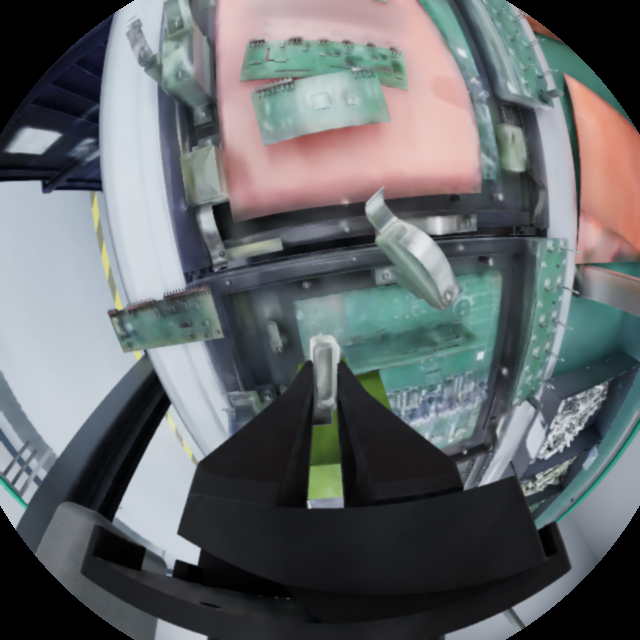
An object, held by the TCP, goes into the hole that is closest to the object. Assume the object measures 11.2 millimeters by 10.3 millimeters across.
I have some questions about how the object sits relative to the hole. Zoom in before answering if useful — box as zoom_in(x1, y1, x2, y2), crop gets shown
zoom_in(220, 310, 410, 500)
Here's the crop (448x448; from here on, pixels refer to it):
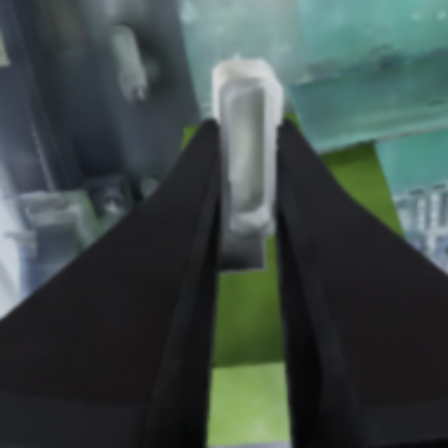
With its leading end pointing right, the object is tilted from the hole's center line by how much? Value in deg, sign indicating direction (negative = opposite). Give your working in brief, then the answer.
Leading end at (246,224)
30 mm back along its center line: (246,96)
If it were straight, that would be at (223,103)
The difference has a component of 24.3 px right
At about 5.42 px/mm, that's 24.3 / 5.42 = 4.5 mm
Its tail end leans asin(4.5 / 30) = 9° that way, so its leading end points left
Answer: -9
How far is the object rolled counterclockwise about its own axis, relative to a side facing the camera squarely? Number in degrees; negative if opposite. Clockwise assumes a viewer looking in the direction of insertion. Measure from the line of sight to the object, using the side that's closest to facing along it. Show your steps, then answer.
Across its leading end, its midline runs from (221,227) to (270,222)
Square to the camera, that would run from (221,224) to (271,224)
So it's rolled about 10° counterclockwise
Answer: 10
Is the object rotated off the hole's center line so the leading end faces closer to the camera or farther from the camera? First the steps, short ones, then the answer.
If it were straight, the object would be seen about 49° from end-on
It's seen about 52° from end-on
Its tail end leans 52 - 49 = 3° farther from the camera, so its leading end points closer to the camera
Answer: closer
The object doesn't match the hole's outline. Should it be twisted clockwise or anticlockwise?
clockwise
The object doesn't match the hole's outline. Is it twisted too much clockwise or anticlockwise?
anticlockwise
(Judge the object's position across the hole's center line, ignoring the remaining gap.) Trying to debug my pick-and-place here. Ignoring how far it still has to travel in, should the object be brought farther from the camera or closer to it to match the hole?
Farther
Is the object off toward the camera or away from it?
toward
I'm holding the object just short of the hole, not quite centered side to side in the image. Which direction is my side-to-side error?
Rightward.
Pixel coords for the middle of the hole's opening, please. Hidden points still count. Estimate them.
(237,254)
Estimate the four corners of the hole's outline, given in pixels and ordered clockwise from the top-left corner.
(212,240), (262,235), (263,268), (210,273)
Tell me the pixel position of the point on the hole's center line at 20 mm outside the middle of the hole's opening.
(223,190)
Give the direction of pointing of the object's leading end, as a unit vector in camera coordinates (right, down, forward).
[0.01, 0.95, 0.32]
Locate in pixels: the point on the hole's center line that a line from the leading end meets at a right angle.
(225,199)
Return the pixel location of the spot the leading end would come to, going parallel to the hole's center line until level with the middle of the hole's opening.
(257,279)
